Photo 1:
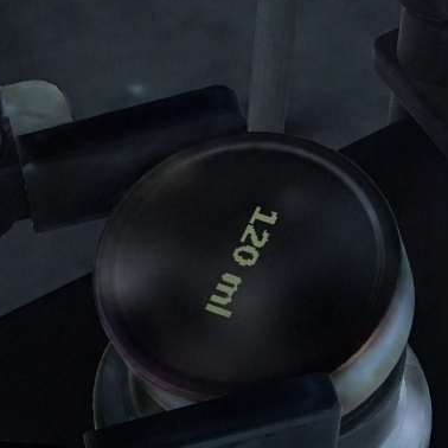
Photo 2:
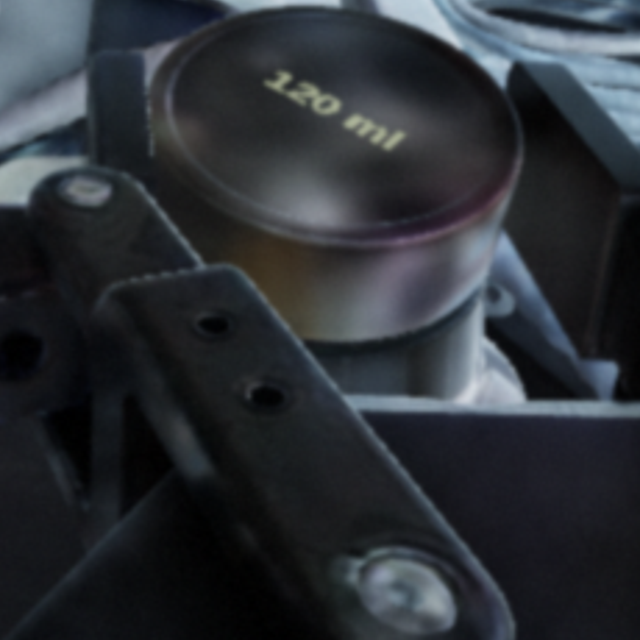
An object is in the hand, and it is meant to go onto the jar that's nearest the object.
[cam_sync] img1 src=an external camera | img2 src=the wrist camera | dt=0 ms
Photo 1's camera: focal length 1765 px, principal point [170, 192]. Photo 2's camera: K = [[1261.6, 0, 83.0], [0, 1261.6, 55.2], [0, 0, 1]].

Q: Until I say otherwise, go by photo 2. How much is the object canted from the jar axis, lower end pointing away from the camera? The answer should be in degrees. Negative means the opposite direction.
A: 15

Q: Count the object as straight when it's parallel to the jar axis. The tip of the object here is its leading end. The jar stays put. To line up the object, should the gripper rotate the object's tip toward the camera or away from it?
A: Rotate the tip 15° toward the camera.

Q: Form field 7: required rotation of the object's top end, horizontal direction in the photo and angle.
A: Left, 8°

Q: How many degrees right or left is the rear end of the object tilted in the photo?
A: 8° right.

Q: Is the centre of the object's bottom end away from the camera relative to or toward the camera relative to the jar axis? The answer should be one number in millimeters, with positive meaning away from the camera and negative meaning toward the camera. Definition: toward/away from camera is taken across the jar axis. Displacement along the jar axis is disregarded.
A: -0.8
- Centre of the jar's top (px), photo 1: [266, 331]
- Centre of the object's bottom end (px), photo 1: [264, 303]
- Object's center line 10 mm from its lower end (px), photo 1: [251, 278]
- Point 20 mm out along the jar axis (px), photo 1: [270, 261]
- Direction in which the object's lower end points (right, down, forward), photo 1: [0.25, 0.46, 0.85]
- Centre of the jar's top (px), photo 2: [313, 259]
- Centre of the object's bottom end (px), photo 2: [315, 204]
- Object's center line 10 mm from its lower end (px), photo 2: [325, 147]
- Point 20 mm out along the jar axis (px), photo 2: [311, 125]
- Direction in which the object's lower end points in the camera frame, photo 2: [-0.03, 0.81, 0.58]
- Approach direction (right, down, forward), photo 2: [0.07, 0.94, 0.33]
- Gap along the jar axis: 8.8 mm
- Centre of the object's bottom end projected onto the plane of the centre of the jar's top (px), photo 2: [316, 262]
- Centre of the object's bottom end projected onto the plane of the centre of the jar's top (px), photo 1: [262, 333]

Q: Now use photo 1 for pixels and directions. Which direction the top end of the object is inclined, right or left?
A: It is inclined to the left.

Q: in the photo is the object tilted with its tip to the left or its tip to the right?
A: right

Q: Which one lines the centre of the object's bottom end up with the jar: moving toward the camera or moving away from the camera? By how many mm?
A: 0.4 mm away

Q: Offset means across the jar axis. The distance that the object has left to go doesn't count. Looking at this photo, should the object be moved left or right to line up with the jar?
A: It should be moved right.

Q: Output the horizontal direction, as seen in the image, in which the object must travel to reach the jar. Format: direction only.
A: right
